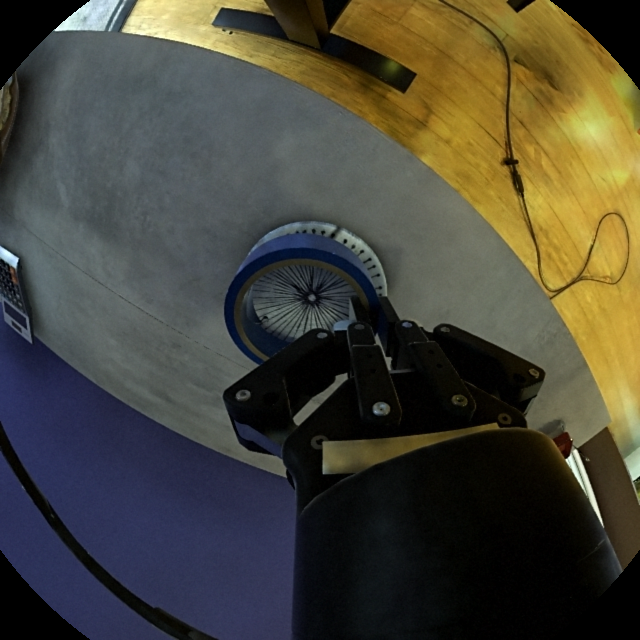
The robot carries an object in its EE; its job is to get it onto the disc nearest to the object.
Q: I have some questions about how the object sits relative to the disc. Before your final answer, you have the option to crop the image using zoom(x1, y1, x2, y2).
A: zoom(100, 160, 410, 470)
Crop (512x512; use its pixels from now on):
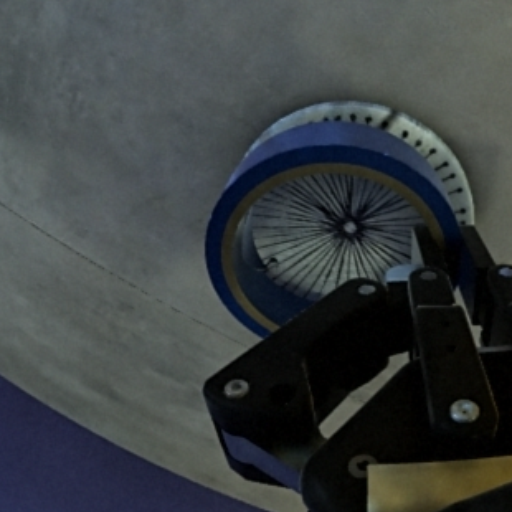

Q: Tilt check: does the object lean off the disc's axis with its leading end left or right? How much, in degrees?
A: 6° left

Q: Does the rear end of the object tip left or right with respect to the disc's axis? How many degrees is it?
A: 6° right

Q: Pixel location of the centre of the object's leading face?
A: [335, 233]

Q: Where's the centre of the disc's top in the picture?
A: [348, 226]

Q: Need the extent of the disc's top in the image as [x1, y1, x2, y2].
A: [230, 105, 474, 318]

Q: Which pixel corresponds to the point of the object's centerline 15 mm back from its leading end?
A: [333, 254]

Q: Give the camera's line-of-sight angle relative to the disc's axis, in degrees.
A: 32

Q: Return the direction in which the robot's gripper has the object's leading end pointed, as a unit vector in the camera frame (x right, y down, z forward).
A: [-0.02, -0.58, 0.81]

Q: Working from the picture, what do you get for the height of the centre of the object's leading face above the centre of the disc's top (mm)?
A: 7

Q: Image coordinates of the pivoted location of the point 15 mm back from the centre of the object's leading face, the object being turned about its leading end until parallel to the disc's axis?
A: [329, 254]

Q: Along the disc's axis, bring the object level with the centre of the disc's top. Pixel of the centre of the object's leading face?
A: [337, 225]
